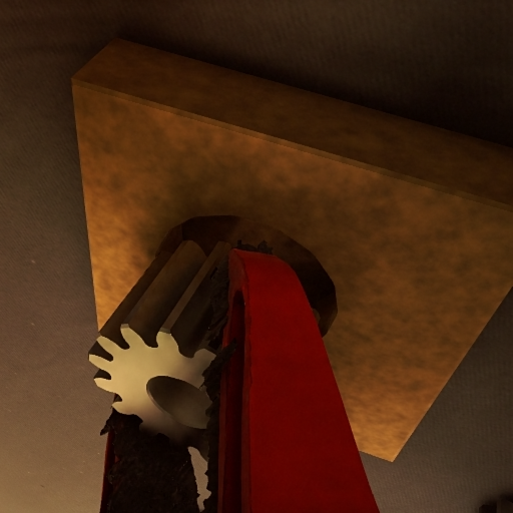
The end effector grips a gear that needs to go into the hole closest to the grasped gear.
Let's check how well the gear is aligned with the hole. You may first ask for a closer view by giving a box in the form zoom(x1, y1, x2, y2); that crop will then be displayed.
zoom(110, 130, 430, 450)
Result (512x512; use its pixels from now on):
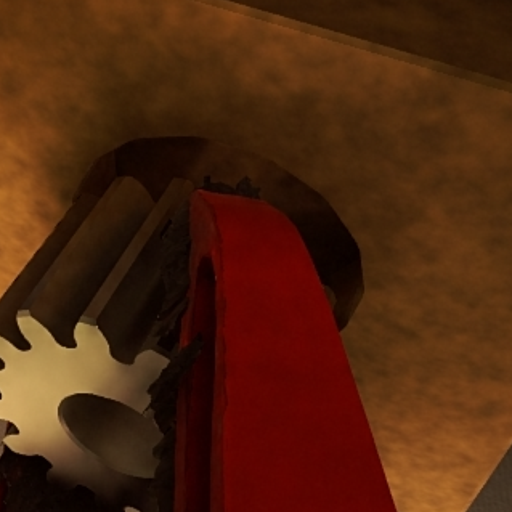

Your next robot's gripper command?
Swing the gear's back end 5 degrees right, pivoting on its leading end. Move the gear 0.0035 m towards the camera. Then slide it straight in.

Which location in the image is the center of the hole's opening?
[213, 255]

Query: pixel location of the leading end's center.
[196, 292]

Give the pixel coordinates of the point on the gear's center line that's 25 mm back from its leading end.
[116, 435]

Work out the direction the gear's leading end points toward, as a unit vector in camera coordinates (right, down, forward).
[0.36, -0.63, 0.69]

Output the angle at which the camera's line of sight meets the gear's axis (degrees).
52 degrees

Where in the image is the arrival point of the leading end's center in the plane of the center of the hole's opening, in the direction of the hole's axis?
[206, 269]

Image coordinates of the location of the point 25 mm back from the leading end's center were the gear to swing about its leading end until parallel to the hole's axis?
[130, 443]

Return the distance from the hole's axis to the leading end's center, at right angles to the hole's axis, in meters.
0.0035 m
